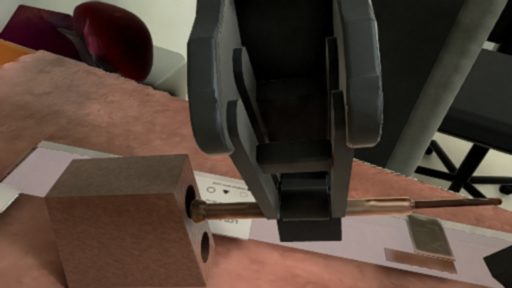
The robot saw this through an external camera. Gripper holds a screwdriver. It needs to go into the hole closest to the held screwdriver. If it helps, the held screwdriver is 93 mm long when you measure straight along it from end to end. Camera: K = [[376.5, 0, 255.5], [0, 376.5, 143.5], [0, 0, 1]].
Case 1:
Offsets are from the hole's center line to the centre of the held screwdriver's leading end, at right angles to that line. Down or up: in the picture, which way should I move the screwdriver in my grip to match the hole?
up
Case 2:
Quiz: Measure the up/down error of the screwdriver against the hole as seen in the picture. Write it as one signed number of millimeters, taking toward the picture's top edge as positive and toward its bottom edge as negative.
-3.1 mm
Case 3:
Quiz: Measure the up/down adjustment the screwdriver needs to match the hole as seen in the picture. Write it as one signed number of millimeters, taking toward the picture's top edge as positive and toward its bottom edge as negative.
+3.1 mm
